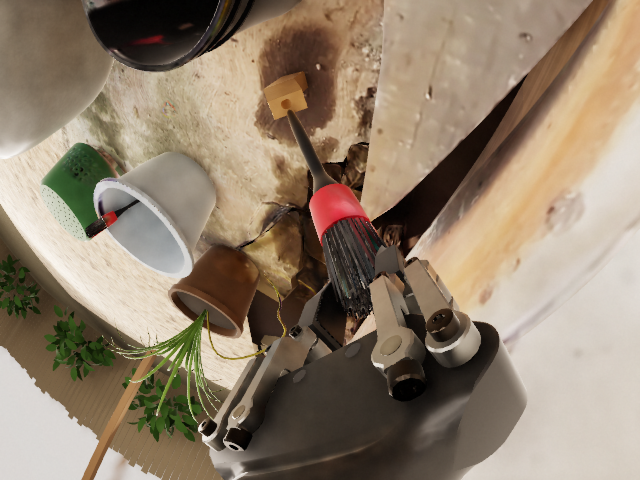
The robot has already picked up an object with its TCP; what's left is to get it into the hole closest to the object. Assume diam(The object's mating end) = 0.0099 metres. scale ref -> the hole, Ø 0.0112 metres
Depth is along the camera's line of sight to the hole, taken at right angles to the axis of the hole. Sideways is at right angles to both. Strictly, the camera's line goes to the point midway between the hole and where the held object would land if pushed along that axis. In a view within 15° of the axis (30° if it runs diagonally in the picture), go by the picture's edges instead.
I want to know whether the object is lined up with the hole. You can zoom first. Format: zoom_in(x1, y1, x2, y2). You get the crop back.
zoom_in(240, 60, 340, 160)
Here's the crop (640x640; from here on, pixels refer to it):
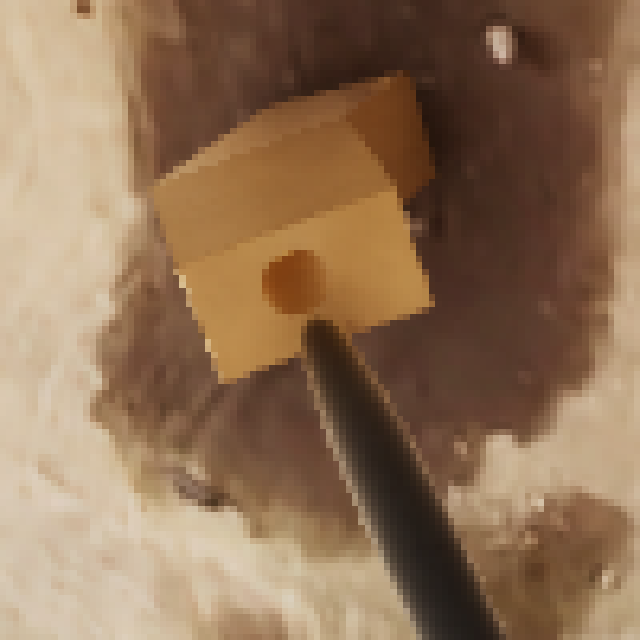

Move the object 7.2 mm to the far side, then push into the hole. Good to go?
Not yet. That move goes the wrong way. Swing the object's rear end 4° to the near side, pivoting on its leading end. Shift the object 7.2 mm to the near side. Then push it straight in.
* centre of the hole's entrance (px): [296, 282]
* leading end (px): [315, 327]
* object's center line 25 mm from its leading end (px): [348, 394]
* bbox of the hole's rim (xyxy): [261, 249, 331, 314]
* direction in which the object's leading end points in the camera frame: [-0.27, -0.74, 0.62]
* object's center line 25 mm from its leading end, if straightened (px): [344, 385]
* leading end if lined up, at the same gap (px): [300, 289]
